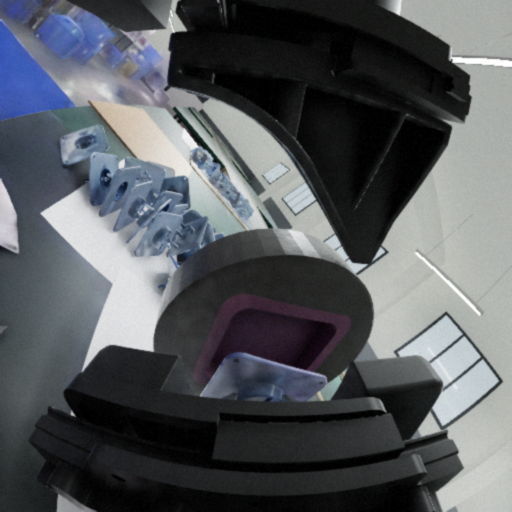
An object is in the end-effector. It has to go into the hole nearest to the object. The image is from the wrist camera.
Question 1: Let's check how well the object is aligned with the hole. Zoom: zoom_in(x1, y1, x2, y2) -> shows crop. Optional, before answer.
zoom_in(150, 220, 410, 480)
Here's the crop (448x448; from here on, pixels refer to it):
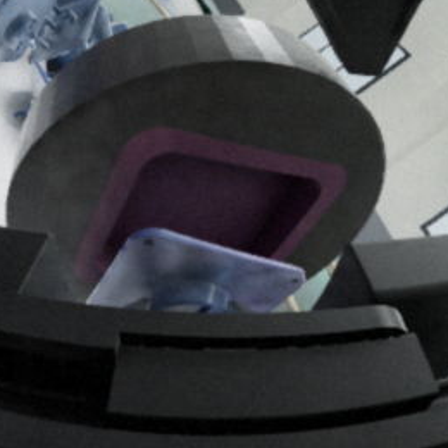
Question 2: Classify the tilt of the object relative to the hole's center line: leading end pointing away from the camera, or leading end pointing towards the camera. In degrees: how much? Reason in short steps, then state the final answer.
Leading end at [190, 294]
10 mm back along its center line: [189, 317]
If it were straight, that would be at [194, 317]
The difference has a component of 0.5 px towards the camera
At about 1.2 px/mm, that's 0.5 / 1.2 = 0.4 mm
Its rear end leans asin(0.4 / 10) = 2° that way, so its leading end points away from the camera
Answer: 2° away
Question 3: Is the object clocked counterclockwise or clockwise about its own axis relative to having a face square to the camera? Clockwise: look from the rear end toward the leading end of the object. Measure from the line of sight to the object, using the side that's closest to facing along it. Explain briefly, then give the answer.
Across its leading end, its midline runs from [106, 271] to [264, 311]
Square to the camera, that would run from [102, 290] to [277, 293]
So it's rolled about 25° clockwise
Answer: clockwise
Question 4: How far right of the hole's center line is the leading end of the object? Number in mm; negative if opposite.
-10.8
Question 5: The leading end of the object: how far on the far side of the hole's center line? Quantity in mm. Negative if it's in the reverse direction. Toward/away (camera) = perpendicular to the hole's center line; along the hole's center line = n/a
17.7
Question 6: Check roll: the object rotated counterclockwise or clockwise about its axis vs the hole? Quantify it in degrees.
2° clockwise
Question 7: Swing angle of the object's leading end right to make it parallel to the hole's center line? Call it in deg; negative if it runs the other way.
-10
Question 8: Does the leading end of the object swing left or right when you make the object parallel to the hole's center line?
left
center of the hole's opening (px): [207, 233]
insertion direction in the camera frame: [-0.15, -0.49, 0.86]
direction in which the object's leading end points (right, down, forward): [0.03, -0.48, 0.88]
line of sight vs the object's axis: 59°
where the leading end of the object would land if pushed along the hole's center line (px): [184, 265]
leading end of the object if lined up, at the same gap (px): [214, 264]
